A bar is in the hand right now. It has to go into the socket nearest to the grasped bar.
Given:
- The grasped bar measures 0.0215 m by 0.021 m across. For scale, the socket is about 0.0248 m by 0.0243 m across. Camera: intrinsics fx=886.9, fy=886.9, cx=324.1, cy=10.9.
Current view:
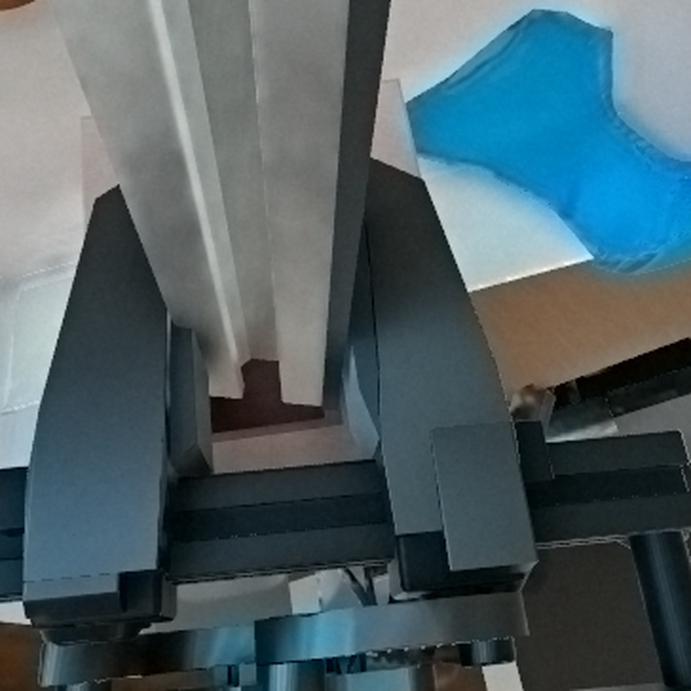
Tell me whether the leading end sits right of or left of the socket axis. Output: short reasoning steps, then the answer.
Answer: Leading end at (274, 334), socket at (251, 352)
Gap along the axis ≈ 15.0 mm
Pushed straight in, it lands at (274, 351)
Its miss has a component of 22.7 px right
Scale that way ≈ 5.78 px/mm
Offset = 22.7 / 5.78 = 3.9 mm
Final answer: Right
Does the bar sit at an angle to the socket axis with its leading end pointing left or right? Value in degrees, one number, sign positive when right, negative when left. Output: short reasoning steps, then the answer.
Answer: Leading end at (274, 334)
50 mm back along its center line: (262, 203)
If it were straight, that would be at (276, 245)
The difference has a component of 14.5 px left
At about 8.94 px/mm, that's 14.5 / 8.94 = 1.6 mm
Its tail end leans asin(1.6 / 50) = 2° that way, so its leading end points right
Final answer: 2
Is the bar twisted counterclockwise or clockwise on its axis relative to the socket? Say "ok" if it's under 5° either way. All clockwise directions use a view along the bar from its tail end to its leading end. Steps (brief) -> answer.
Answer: Across its leading end, its midline runs from (207, 328) to (342, 340)
Matched to the socket, that would run from (206, 345) to (341, 323)
So it's rolled about 14° clockwise
Final answer: Clockwise
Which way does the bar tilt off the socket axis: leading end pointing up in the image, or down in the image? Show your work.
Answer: Leading end at (274, 334)
50 mm back along its center line: (262, 203)
If it were straight, that would be at (276, 245)
The difference has a component of 42.9 px up in the image
At about 8.77 px/mm, that's 42.9 / 8.77 = 4.9 mm
Its tail end leans asin(4.9 / 50) = 6° that way, so its leading end points down in the image
Final answer: Down
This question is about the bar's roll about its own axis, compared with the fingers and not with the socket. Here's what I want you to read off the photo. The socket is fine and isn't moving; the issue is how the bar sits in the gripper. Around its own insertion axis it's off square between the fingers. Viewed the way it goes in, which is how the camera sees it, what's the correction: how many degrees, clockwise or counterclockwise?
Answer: 10 degrees counterclockwise
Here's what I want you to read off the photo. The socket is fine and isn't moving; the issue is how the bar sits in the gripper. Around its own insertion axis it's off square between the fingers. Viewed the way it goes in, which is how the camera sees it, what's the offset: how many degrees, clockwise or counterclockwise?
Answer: 10 degrees clockwise
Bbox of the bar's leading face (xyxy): [196, 264, 346, 411]
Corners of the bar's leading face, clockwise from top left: (217, 264), (346, 275), (337, 411), (196, 397)
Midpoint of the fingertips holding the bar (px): (264, 208)
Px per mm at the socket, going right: 5.8
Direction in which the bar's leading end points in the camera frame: [-0.02, 0.59, 0.81]
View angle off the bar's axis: 16°
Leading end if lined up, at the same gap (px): (249, 335)
